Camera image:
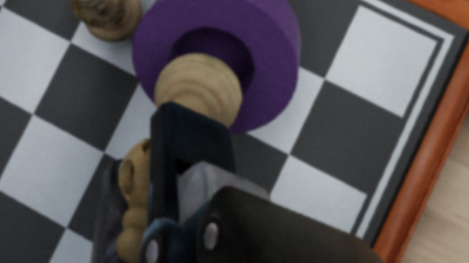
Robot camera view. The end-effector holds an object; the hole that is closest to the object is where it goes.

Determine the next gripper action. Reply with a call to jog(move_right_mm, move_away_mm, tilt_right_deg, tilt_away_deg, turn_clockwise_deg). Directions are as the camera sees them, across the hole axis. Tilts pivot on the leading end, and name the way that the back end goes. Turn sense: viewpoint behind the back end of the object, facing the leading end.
jog(0.5, -3.2, 1, 0, 0)
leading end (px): (200,88)
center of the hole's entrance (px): (210,67)
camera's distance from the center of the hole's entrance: 17.2 cm

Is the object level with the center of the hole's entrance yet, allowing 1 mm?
no
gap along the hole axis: 10.0 mm
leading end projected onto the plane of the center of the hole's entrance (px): (206,73)
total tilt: 1 deg
